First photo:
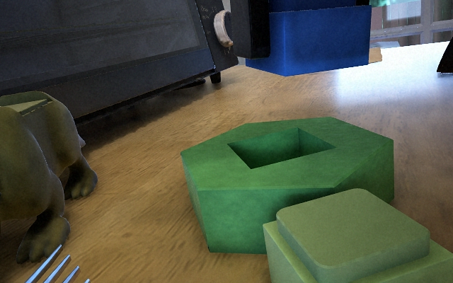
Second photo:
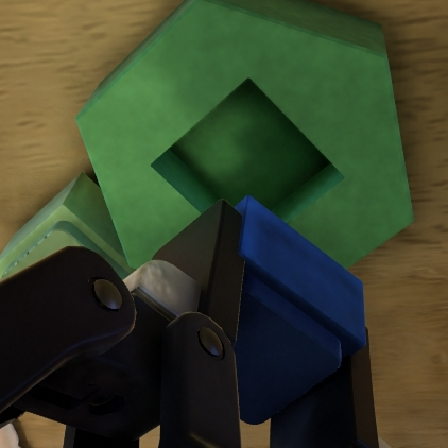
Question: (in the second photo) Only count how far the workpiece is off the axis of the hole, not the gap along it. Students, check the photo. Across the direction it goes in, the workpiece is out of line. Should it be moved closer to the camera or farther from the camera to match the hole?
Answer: Closer

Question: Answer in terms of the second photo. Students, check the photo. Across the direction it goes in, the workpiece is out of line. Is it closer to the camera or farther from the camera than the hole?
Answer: Farther

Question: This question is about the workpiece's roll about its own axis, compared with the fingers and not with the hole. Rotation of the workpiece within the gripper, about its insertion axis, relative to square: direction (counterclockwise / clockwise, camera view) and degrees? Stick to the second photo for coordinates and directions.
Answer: counterclockwise, 5°

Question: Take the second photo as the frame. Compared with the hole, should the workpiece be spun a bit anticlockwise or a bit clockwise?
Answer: clockwise

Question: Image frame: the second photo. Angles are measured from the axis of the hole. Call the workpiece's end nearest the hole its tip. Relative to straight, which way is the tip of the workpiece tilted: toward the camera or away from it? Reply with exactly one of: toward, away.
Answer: toward

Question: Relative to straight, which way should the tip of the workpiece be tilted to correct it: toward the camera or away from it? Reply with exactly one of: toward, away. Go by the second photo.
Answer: away

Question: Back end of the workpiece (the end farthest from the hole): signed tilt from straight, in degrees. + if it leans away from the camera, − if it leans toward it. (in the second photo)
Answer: 5°

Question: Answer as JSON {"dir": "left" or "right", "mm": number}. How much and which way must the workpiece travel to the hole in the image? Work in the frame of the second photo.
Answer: {"dir": "left", "mm": 6.4}

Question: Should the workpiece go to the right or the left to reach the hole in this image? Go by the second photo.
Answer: The left
